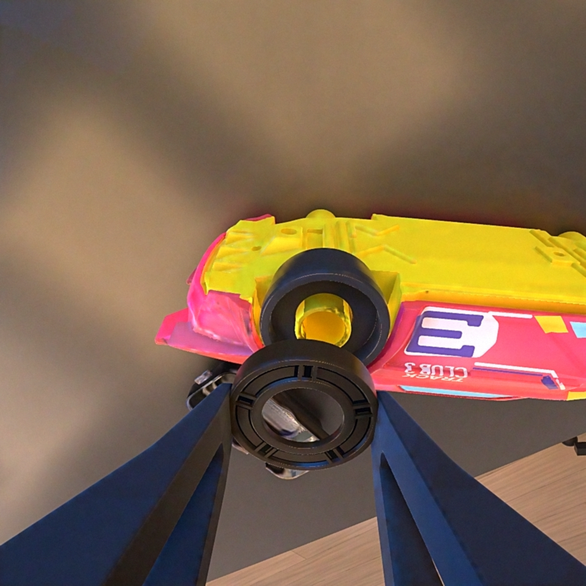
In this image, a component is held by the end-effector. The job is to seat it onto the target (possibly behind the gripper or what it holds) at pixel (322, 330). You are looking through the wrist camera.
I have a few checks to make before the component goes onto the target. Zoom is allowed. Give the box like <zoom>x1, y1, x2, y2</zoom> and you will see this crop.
<zoom>150, 190, 440, 480</zoom>
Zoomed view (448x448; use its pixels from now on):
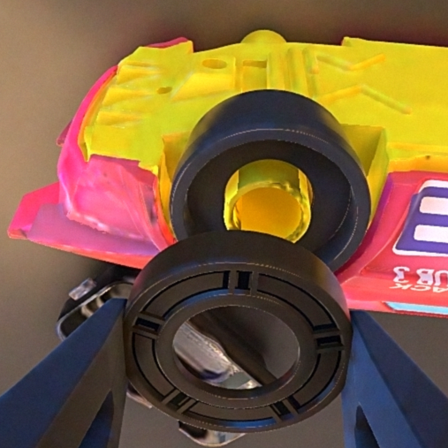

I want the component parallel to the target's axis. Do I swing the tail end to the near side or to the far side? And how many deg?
far side, 1°

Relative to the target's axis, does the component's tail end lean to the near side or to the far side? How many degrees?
near side, 1°
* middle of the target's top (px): [267, 217]
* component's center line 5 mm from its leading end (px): [236, 339]
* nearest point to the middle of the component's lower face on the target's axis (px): [270, 340]
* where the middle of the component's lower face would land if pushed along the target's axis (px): [241, 198]

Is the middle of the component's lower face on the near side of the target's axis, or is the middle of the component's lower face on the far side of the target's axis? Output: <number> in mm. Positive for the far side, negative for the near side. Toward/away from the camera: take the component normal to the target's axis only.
-5

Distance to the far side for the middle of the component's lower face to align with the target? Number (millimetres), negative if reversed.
5

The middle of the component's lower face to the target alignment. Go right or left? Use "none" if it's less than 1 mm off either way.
right
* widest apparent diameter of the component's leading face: 220 px
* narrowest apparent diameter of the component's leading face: 164 px
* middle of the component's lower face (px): [237, 318]
